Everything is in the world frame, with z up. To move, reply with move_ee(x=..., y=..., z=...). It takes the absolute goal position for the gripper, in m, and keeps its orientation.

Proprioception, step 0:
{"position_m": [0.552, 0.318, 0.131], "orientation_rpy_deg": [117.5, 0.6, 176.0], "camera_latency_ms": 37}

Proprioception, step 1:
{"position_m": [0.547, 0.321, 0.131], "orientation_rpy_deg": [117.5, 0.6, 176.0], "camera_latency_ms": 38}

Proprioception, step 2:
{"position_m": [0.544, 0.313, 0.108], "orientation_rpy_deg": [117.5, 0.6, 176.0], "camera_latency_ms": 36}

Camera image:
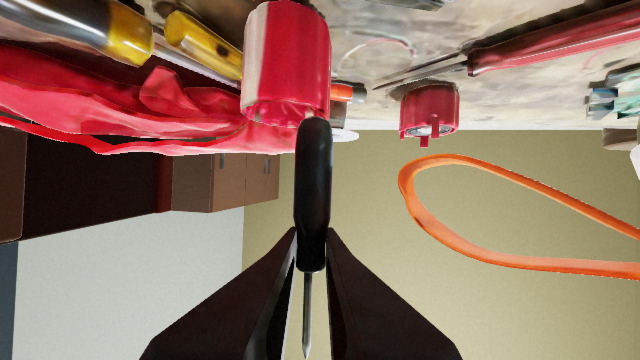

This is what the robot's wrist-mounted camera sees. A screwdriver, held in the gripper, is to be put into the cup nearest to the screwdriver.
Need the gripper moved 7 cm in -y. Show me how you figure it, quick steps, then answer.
Now at [0.544, 0.313, 0.108]
Move by [0.000, -0.070, 0.000]
x: 0.544 + 0.000 = 0.544
y: 0.313 - 0.070 = 0.243
z: 0.108 + 0.000 = 0.108
Answer: move_ee(x=0.544, y=0.243, z=0.108)
